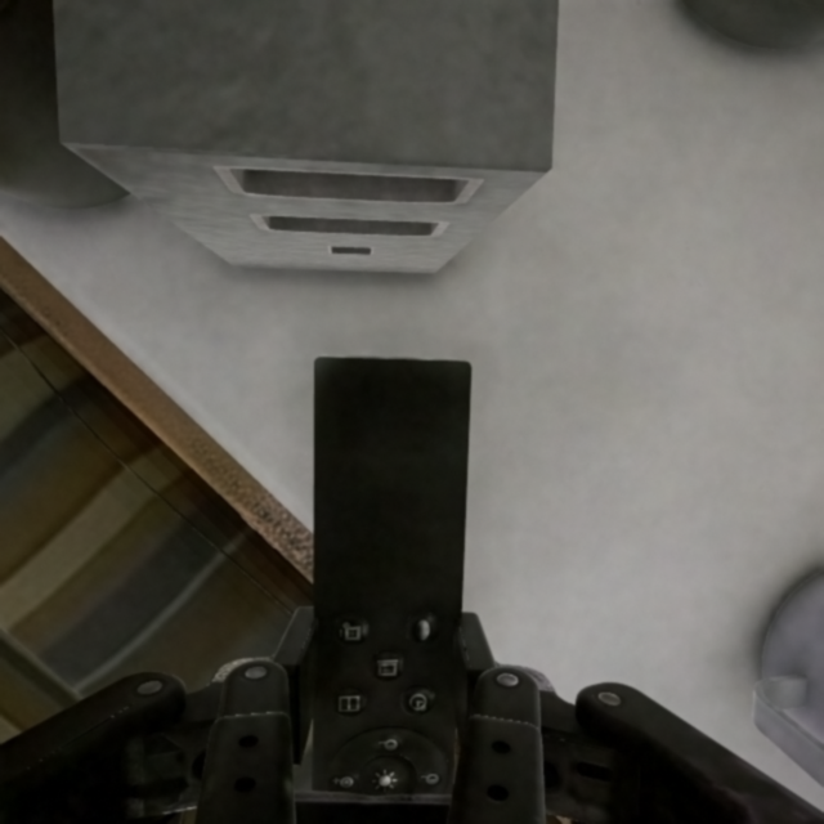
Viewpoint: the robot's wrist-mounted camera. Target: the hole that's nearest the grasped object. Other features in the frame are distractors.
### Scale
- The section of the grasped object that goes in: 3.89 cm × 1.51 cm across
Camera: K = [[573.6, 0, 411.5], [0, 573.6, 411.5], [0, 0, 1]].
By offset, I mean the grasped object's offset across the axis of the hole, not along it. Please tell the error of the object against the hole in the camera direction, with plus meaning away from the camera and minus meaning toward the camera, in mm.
+4.2 mm

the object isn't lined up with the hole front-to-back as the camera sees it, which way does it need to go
forward, toward the camera

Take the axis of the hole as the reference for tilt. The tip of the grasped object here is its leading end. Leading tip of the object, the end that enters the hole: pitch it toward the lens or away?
Away

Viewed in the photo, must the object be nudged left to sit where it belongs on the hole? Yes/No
Yes
